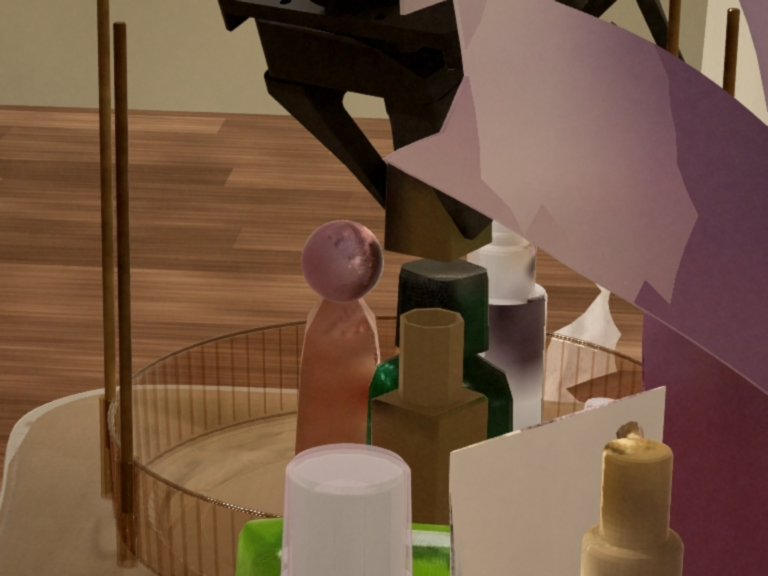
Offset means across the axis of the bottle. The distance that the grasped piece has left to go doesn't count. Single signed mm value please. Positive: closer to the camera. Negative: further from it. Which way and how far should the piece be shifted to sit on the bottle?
-7

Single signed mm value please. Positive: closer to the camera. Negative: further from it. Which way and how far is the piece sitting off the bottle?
7

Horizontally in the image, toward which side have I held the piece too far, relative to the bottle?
The right.
